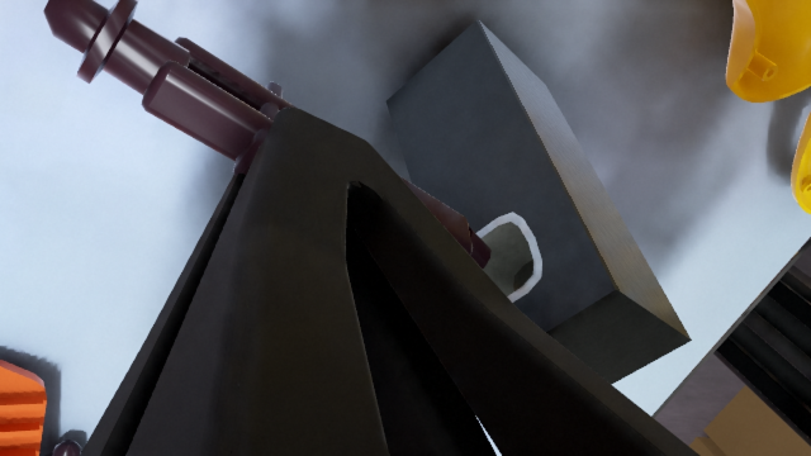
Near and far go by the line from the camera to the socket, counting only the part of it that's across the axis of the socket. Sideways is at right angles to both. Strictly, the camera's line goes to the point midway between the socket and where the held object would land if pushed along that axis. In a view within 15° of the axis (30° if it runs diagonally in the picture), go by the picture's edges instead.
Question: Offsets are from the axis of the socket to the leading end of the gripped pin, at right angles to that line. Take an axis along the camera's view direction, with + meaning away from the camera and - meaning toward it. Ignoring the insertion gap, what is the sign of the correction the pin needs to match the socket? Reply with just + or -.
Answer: +
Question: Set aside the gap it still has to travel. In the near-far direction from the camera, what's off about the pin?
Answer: It's too near the camera.
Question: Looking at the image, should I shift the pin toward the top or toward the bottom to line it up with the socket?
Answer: Shift it toward the top of the image.
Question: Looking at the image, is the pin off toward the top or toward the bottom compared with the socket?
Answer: It's off toward the bottom of the image.
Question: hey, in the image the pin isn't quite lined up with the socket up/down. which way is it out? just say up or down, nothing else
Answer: down
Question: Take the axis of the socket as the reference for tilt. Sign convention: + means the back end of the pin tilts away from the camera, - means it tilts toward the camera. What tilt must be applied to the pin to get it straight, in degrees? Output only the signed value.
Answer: -15
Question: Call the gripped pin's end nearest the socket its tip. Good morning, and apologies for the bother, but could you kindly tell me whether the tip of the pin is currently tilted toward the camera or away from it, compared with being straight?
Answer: Toward
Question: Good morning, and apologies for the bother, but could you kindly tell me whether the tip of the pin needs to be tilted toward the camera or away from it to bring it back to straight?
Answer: Away
